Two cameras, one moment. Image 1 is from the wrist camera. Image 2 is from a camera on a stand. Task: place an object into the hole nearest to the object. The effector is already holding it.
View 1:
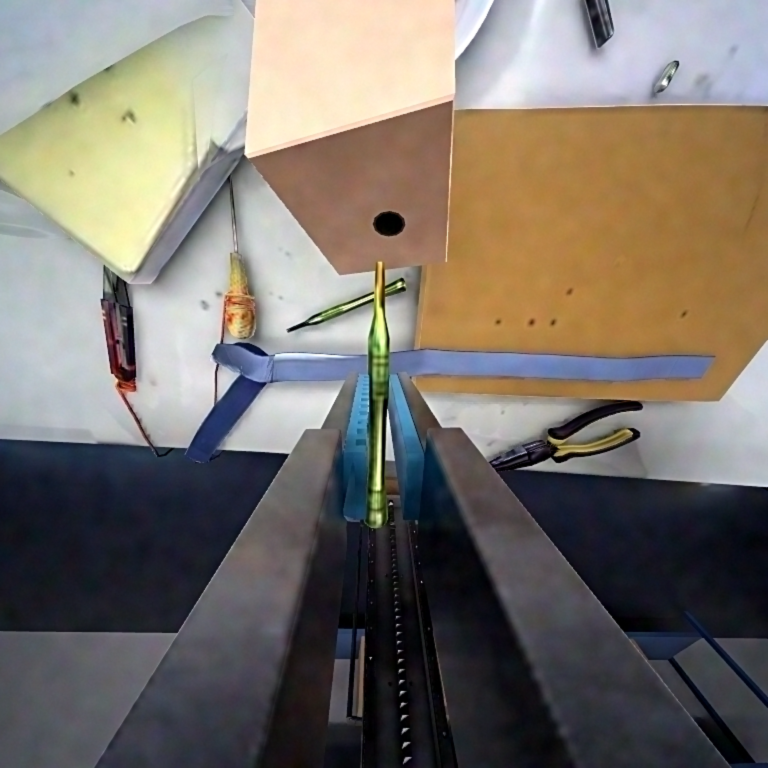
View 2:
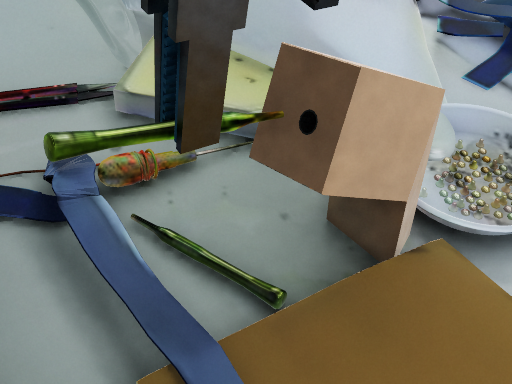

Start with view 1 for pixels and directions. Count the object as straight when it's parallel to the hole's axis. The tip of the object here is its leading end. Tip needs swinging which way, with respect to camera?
Away from the camera.

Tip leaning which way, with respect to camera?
Toward the camera.

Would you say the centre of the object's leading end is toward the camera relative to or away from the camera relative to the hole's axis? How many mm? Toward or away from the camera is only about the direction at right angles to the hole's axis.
0 mm
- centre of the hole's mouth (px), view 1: [389, 224]
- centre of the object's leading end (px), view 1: [380, 263]
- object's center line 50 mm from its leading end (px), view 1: [377, 404]
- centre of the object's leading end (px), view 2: [281, 114]
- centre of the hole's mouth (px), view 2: [308, 122]
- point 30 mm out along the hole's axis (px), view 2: [257, 113]
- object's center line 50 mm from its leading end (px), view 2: [177, 129]
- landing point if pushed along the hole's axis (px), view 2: [304, 118]
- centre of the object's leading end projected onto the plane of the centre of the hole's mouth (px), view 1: [381, 223]

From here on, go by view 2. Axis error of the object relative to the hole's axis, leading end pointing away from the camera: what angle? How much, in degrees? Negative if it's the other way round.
-7
